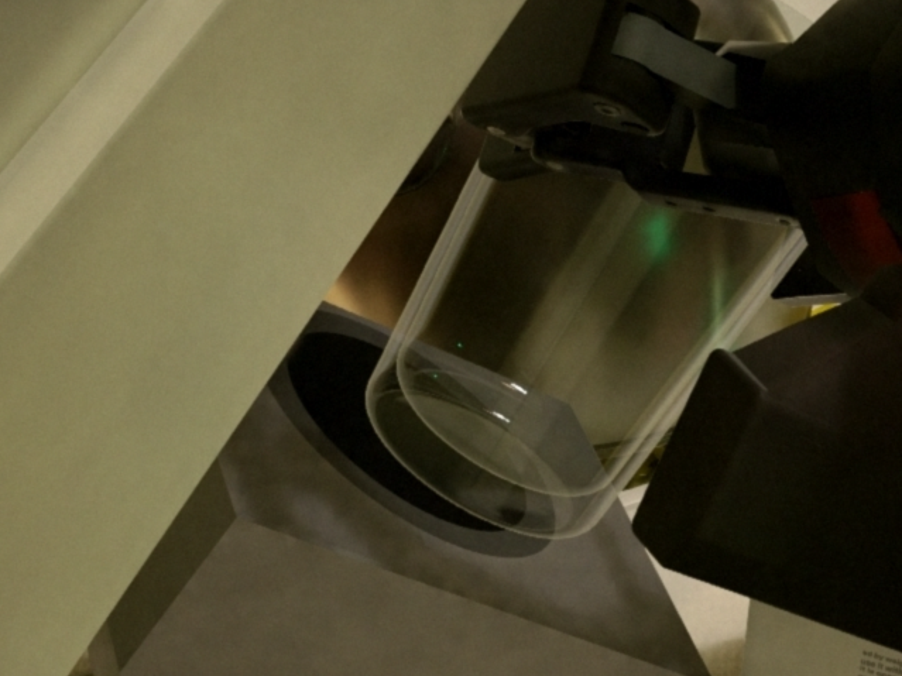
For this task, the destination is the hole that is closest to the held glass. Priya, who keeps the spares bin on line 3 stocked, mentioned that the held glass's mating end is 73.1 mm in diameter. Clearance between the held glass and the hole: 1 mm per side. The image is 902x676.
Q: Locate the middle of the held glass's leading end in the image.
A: (477, 461)

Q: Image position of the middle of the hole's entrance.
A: (408, 429)

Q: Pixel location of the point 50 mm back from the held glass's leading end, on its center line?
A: (573, 304)

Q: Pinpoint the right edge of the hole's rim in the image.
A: (522, 518)

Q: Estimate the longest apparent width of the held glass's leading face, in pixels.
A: 255 px

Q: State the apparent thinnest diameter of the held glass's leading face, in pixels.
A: 99 px

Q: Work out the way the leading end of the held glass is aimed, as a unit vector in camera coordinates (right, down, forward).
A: [-0.47, 0.79, 0.38]

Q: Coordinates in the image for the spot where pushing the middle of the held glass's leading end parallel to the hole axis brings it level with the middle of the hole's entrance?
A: (462, 480)

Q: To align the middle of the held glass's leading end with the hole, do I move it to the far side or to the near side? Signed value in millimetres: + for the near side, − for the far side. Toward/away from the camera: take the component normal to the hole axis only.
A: -4.2

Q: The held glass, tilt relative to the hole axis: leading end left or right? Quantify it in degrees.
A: right, 7 degrees

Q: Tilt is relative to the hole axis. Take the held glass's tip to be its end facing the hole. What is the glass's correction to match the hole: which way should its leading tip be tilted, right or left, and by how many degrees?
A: Left, 7 degrees
